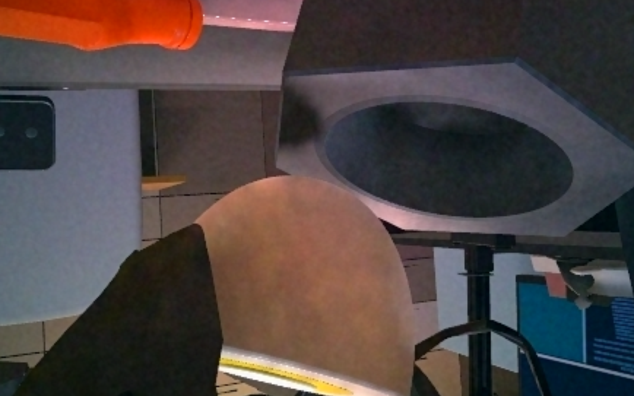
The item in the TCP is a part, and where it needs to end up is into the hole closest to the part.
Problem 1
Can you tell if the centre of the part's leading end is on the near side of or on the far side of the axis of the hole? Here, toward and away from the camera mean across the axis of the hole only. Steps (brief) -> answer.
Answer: Leading end at (315, 185), hole at (444, 167)
Gap along the axis ≈ 8.1 mm
Pushed straight in, it lands at (326, 140)
Its miss has a component of 4.0 px to the near side
Scale that way ≈ 2.78 px/mm
Offset = 4.0 / 2.78 = 1.4 mm
So: near side
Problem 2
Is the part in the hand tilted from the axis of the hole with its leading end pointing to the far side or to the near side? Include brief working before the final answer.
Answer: Leading end at (315, 185)
20 mm back along its center line: (284, 311)
If it were straight, that would be at (285, 310)
The difference has a component of 1.6 px to the far side
At about 1.62 px/mm, that's 1.6 / 1.62 = 1.0 mm
Its rear end leans asin(1.0 / 20) = 3° that way, so its leading end points to the near side
So: near side
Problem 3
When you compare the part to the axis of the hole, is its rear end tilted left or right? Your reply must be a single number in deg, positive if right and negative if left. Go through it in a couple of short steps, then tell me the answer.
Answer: Leading end at (315, 185)
20 mm back along its center line: (284, 311)
If it were straight, that would be at (285, 310)
The difference has a component of 1.3 px left
At about 6.9 px/mm, that's 1.3 / 6.9 = 0.2 mm
Its rear end leans asin(0.2 / 20) = 1° that way, so its leading end points right
So: -1
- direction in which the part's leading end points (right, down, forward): [0.21, -0.91, 0.37]
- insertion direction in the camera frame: [0.20, -0.89, 0.41]
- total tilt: 3°
